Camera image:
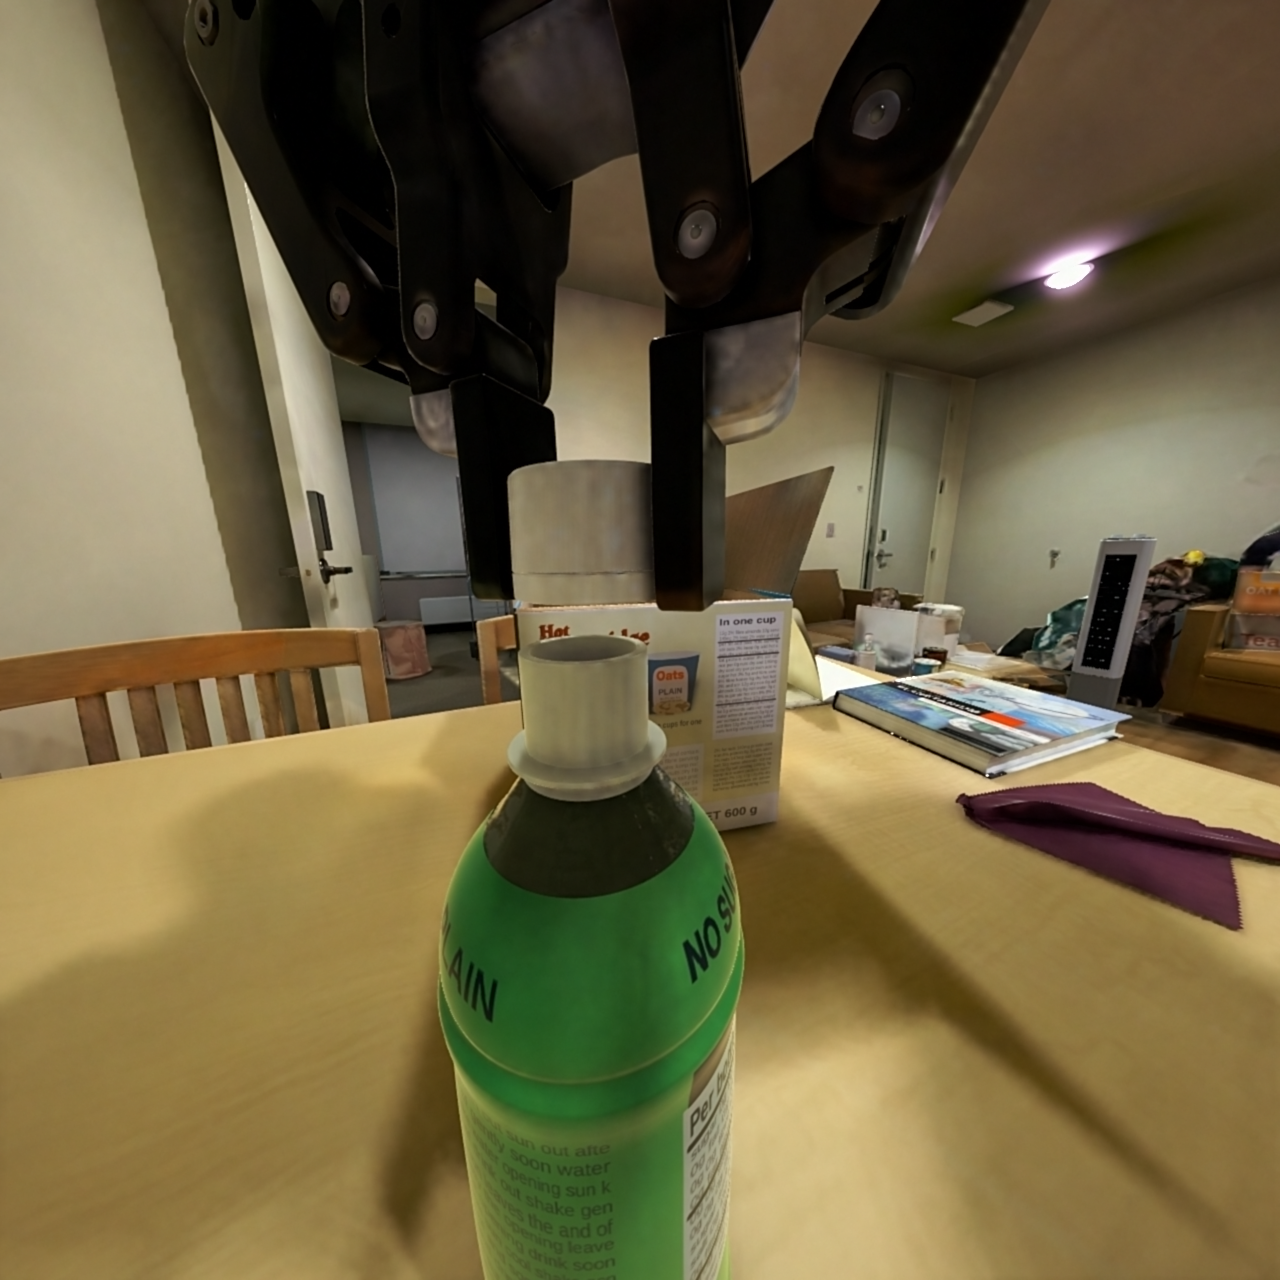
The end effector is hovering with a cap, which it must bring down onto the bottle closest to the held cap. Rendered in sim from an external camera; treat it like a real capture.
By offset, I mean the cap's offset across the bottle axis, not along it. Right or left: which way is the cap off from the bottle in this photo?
It's off to the right.
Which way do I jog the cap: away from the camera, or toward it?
away
